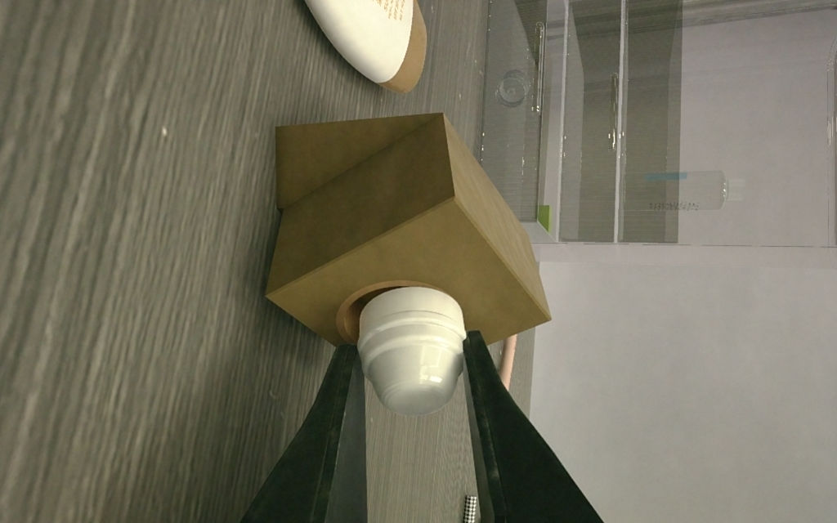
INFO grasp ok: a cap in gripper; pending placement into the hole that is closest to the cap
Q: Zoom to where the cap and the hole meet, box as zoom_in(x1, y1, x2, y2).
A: zoom_in(270, 240, 520, 490)
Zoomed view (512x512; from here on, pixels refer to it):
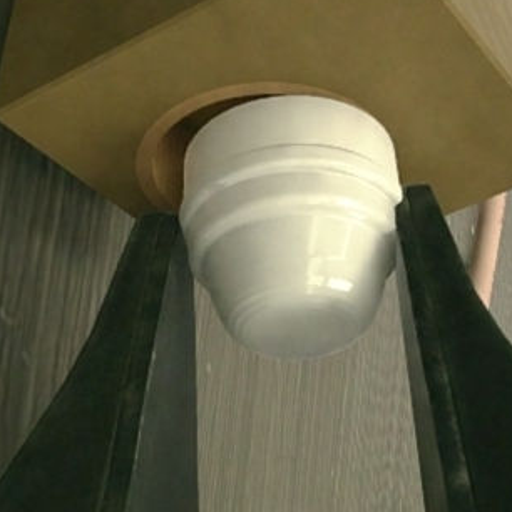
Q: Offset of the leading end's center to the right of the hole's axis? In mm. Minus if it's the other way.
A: 4
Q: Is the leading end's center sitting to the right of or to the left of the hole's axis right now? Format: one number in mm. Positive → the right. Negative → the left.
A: 4
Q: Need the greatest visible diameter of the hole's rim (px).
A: 227 px
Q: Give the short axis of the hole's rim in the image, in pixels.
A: 140 px
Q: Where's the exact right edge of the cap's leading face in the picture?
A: (394, 157)
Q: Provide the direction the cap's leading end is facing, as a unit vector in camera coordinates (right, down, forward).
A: [-0.06, -0.73, 0.69]
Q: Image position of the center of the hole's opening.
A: (266, 169)
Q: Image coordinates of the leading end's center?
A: (289, 162)
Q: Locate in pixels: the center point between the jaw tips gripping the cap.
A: (296, 253)
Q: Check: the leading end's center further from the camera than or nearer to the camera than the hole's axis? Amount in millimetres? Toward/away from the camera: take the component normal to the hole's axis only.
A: nearer, 2 mm
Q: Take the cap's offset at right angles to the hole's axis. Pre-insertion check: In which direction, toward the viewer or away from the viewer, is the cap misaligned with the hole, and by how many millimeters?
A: Toward the viewer, 2 mm
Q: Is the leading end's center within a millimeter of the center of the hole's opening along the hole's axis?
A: yes
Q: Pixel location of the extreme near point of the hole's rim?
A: (262, 93)
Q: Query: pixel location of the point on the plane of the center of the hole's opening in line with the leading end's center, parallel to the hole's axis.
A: (289, 160)
